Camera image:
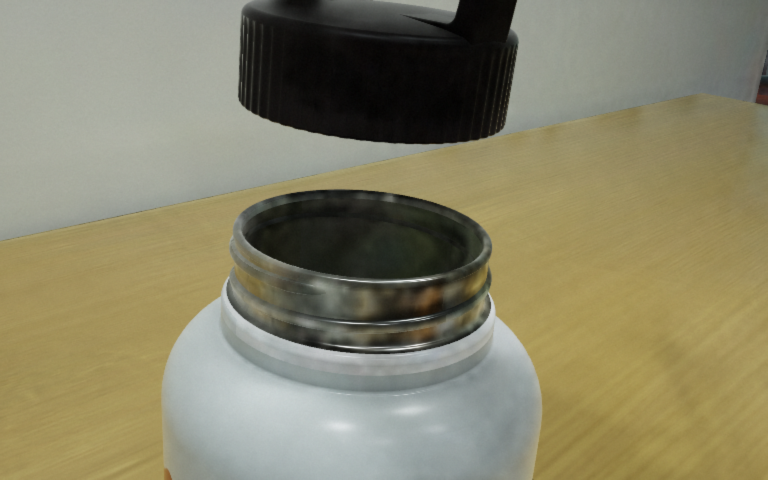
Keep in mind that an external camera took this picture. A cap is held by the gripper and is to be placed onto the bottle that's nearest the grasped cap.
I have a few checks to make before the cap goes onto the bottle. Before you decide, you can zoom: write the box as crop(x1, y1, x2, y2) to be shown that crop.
crop(120, 20, 550, 450)
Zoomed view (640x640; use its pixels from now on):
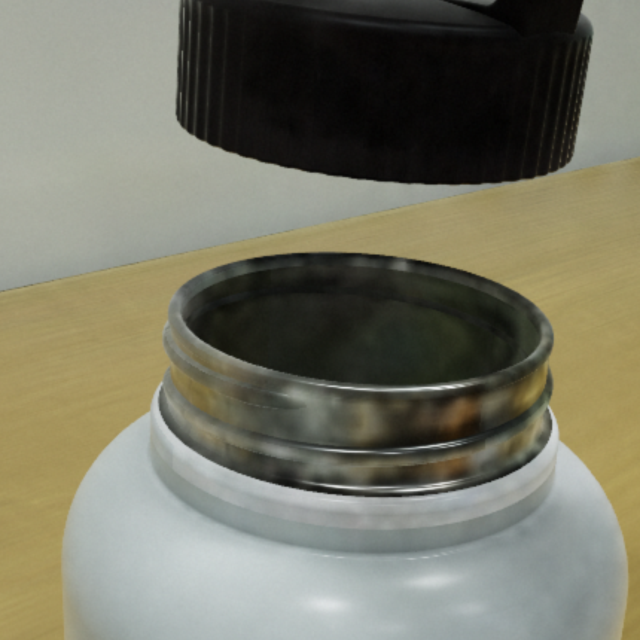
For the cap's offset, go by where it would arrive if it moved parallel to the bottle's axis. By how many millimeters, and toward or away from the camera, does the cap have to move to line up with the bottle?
34.2 mm toward the camera.
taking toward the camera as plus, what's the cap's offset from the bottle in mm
-34.2 mm
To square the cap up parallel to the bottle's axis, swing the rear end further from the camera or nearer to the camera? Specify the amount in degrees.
further, 1°
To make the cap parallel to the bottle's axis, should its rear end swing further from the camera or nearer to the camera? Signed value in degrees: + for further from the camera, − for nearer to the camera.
1
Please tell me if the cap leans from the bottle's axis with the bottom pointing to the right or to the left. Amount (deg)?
left, 1°
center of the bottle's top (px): (363, 310)
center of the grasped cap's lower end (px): (375, 132)
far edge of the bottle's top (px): (368, 251)
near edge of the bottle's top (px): (357, 389)
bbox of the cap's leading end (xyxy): [176, 90, 570, 186]
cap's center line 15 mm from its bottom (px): (384, 44)
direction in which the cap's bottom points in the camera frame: [-0.10, 0.93, 0.37]
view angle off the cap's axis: 78°
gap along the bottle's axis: 20.1 mm
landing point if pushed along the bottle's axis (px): (367, 243)
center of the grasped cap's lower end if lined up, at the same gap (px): (373, 181)
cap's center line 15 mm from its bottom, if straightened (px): (382, 44)
